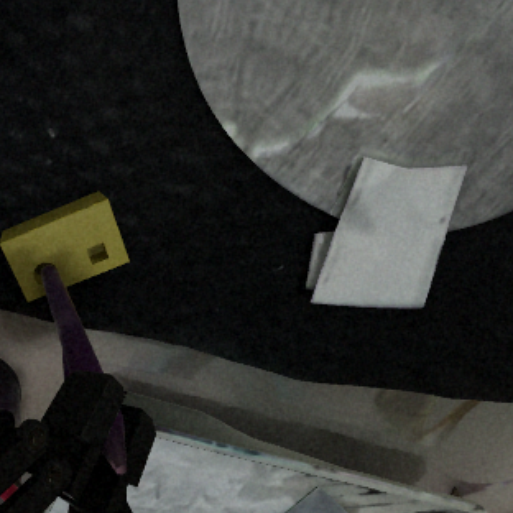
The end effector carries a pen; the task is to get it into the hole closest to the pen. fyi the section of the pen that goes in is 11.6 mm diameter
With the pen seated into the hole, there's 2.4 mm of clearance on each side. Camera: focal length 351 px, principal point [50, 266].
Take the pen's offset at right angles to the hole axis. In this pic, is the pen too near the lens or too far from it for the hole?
Too near

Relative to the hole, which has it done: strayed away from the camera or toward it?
toward

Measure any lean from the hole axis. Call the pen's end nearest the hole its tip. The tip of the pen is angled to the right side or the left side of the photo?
It is angled to the left side.

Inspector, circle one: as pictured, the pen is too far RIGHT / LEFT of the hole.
Right
